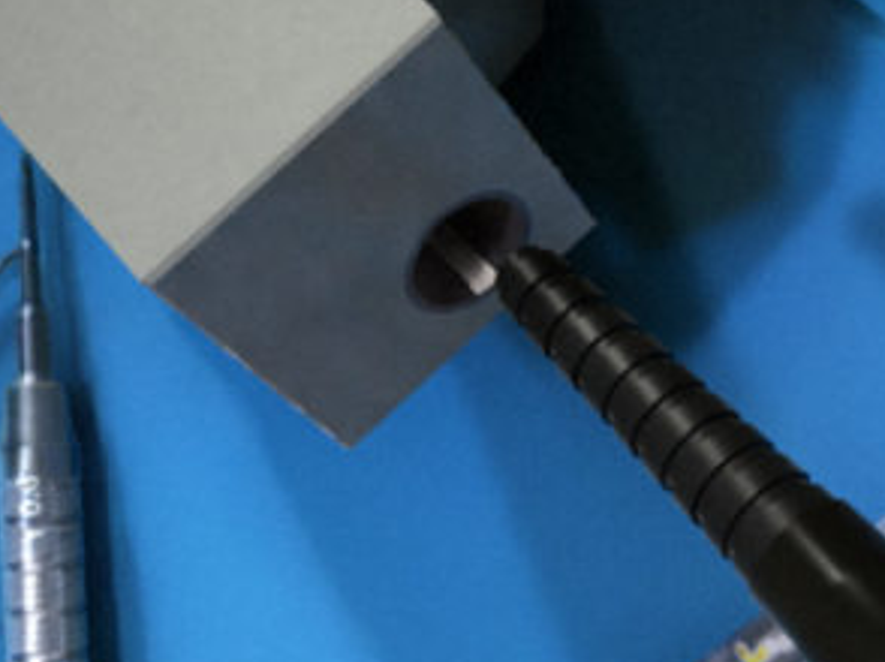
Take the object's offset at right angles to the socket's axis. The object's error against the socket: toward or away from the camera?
Toward
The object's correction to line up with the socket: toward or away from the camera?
Away
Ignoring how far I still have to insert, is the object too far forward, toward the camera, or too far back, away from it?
It's too far forward.
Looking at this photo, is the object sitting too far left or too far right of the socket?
It's sitting too far right.
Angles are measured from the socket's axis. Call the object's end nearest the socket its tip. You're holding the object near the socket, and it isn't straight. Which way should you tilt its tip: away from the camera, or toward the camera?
away
